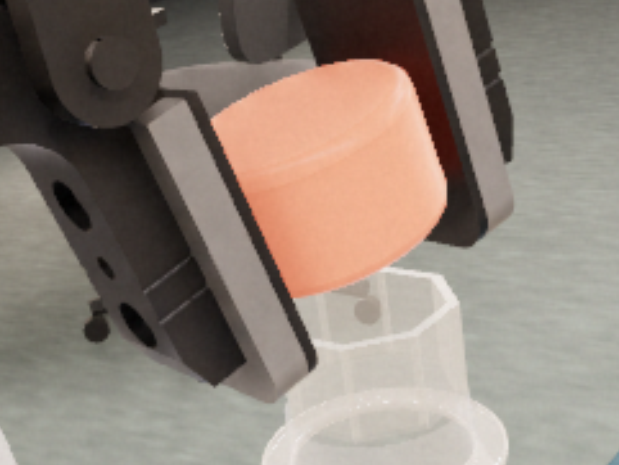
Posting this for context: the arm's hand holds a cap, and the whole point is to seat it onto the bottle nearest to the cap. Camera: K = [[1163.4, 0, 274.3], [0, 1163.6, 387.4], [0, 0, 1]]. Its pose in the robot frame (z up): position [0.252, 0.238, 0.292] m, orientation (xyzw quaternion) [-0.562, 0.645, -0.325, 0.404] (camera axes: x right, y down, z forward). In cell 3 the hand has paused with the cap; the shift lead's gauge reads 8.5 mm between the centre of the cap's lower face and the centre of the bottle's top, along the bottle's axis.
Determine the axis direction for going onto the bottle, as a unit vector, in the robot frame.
[0.00, 0.00, -1.00]
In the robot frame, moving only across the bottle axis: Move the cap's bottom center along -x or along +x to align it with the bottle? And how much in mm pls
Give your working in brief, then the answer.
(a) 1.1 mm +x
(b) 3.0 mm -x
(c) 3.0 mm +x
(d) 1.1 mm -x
Move right ≈ 2.1 mm, along [-0.05, -1.00, 0.00]
Move farther from the camera ≈ -2.9 mm, along [1.00, -0.05, 0.00]
x: 2.1 × -0.05 + -2.9 × 1.0 = -3.0 mm
=> b
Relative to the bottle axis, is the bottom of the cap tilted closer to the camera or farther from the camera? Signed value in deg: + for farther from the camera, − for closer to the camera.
5
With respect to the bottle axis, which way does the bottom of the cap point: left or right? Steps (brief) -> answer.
Bottom at (336, 235)
10 mm back along its center line: (307, 165)
If it were straight, that would be at (325, 157)
The difference has a component of 18.5 px left
At about 8.38 px/mm, that's 18.5 / 8.38 = 2.2 mm
Its upper end leans asin(2.2 / 10) = 13° that way, so its bottom points right
=> right
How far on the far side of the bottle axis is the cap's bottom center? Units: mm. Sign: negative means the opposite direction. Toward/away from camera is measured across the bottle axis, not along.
2.9
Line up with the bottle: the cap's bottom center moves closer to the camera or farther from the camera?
closer
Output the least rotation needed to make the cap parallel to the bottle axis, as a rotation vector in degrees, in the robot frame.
[13, 5, 0]
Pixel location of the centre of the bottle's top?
(362, 305)
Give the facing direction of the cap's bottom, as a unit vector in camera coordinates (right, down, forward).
[0.37, 0.77, 0.51]
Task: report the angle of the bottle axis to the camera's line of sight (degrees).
66
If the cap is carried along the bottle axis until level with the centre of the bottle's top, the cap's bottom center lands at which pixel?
(345, 298)
